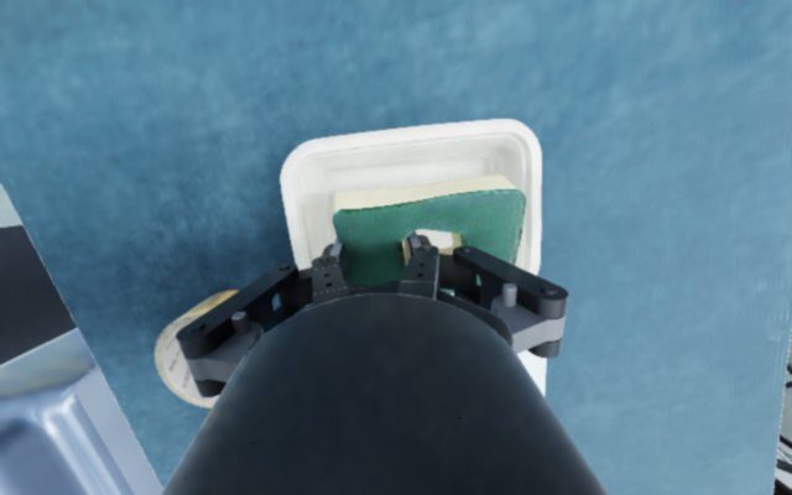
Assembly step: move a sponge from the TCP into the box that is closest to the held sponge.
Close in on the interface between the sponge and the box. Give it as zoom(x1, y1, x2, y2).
zoom(180, 0, 590, 410)
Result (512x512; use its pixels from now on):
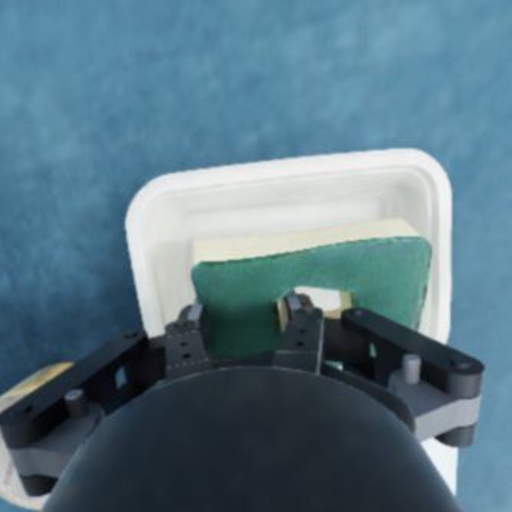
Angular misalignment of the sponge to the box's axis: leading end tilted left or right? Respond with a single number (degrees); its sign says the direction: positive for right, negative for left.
-4
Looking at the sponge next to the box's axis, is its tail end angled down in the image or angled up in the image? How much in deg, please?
down, 19°
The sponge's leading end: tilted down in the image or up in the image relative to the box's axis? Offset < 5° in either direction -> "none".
up
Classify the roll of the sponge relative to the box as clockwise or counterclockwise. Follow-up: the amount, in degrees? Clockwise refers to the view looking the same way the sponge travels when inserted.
0°
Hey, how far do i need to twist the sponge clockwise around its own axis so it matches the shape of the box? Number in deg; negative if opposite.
0
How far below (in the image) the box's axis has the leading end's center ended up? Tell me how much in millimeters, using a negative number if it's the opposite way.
6.0
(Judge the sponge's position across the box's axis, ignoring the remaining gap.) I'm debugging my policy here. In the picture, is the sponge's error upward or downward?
Downward
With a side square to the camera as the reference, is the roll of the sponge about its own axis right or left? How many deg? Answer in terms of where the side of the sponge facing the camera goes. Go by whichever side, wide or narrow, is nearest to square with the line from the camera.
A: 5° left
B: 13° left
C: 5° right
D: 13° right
D
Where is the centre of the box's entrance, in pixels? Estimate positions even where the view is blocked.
(295, 276)
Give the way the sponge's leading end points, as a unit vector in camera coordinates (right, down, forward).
[-0.08, -0.54, 0.84]
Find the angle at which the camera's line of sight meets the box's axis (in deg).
10°
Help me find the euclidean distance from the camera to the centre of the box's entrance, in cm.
21.7 cm
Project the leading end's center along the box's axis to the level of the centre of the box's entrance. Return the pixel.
(298, 286)
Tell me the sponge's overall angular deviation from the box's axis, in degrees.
20°
